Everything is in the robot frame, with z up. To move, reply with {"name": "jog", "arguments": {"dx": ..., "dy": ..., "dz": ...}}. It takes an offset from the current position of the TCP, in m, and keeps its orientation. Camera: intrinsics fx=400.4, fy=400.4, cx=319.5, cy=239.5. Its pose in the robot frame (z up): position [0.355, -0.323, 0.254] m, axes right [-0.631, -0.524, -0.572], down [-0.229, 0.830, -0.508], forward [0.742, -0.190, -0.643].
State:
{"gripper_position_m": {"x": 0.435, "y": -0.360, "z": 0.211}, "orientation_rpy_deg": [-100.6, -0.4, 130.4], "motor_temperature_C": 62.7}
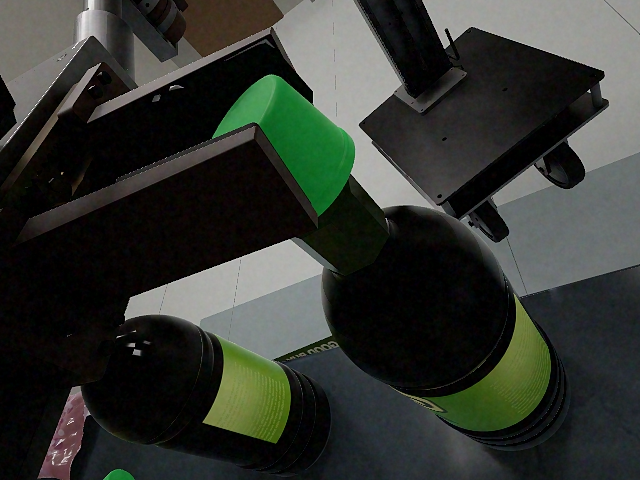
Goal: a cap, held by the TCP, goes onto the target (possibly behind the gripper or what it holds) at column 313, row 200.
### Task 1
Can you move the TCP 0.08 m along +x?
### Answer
{"name": "jog", "arguments": {"dx": 0.080, "dy": 0.000, "dz": 0.000}}
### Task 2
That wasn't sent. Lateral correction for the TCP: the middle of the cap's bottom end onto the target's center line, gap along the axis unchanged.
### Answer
{"name": "jog", "arguments": {"dx": 0.000, "dy": 0.004, "dz": 0.000}}
